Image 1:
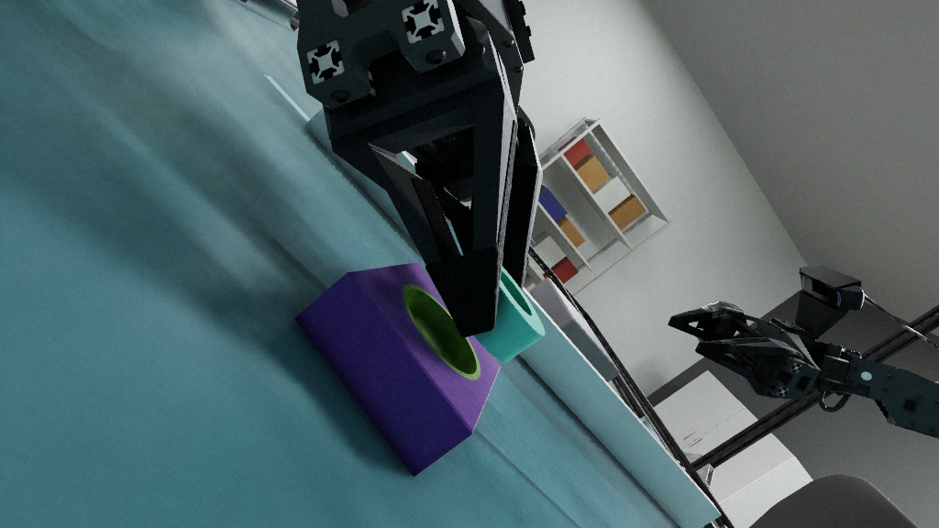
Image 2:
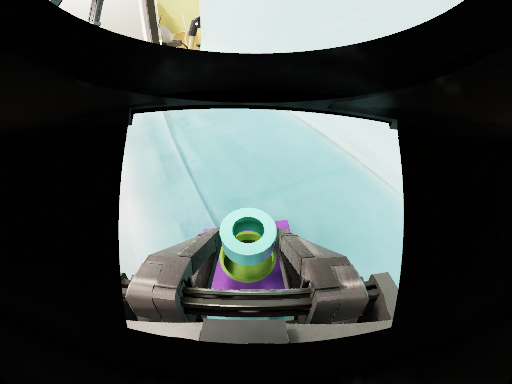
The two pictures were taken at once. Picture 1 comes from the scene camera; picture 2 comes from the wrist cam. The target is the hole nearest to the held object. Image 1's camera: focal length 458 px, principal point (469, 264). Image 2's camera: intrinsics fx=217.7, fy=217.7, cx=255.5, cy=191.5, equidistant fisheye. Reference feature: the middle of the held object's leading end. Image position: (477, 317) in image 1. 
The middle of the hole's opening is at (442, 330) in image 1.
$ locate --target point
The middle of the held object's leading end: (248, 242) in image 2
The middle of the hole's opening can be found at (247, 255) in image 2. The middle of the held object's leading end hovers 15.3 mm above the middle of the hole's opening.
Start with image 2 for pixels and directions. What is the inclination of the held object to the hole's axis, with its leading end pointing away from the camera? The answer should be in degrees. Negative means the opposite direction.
-2
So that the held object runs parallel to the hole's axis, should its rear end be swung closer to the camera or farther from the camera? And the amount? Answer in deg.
2° closer
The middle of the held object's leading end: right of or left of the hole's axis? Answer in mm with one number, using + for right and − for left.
1
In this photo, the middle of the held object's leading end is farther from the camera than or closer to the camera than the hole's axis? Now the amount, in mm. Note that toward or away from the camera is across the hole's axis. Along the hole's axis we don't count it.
5 mm farther
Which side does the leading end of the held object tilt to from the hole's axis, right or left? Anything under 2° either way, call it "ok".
ok
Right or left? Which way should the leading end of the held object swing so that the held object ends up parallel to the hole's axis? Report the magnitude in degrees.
1° right
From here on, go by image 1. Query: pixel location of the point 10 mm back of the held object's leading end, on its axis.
(496, 304)
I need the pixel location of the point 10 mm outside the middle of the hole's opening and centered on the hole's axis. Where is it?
(460, 315)
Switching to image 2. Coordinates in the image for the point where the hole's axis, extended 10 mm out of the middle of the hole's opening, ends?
(247, 250)
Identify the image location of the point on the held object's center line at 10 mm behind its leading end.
(248, 235)
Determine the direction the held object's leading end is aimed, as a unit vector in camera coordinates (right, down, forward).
[-0.02, 0.69, 0.72]
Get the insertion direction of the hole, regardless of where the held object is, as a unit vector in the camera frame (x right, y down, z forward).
[-0.01, 0.66, 0.75]
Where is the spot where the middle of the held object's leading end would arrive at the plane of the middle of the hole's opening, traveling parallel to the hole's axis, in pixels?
(248, 250)
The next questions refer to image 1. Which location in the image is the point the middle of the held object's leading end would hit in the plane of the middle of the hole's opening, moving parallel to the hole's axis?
(449, 340)
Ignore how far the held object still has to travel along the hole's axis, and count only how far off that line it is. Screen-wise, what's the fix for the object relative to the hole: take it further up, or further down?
Take it further up on the screen.
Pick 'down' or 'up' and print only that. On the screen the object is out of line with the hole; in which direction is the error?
down
